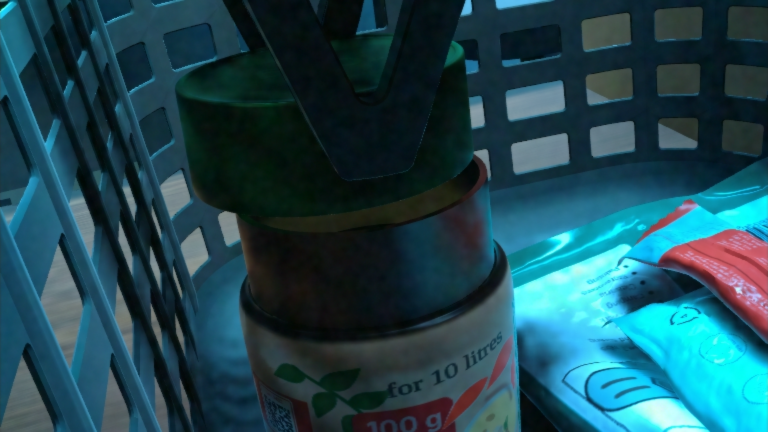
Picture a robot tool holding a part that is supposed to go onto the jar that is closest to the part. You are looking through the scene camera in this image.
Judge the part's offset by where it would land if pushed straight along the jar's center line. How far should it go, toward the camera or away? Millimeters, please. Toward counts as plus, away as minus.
+7.3 mm

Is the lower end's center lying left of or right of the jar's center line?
left

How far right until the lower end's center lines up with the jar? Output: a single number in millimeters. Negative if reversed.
5.5

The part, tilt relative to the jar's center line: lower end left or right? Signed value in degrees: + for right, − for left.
-1
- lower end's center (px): (333, 162)
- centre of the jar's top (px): (360, 182)
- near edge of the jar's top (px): (369, 232)
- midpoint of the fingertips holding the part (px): (335, 133)
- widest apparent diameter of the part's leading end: 283 px
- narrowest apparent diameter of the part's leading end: 90 px
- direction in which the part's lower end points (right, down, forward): [0.11, 0.92, 0.38]
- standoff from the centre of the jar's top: 3.2 mm
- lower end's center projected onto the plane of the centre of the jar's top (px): (335, 175)
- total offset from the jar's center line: 9.1 mm
